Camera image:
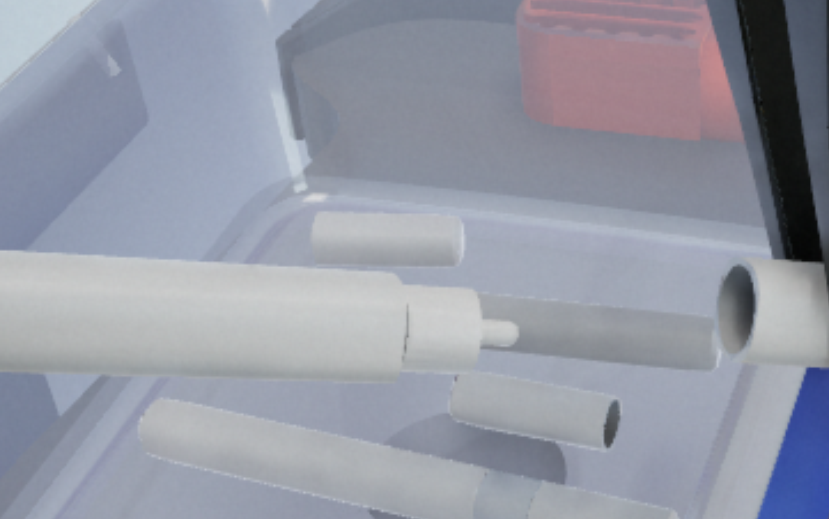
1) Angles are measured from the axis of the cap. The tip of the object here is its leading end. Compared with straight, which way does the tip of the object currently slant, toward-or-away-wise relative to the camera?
Away from the camera

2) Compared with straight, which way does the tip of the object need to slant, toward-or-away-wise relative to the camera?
Toward the camera

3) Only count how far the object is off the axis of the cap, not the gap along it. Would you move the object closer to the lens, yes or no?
Yes

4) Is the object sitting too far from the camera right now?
Yes

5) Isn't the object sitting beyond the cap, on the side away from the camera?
Yes

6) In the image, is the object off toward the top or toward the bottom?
Bottom

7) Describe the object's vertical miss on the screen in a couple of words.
Too far down

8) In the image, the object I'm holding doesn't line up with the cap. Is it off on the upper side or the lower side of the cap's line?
lower
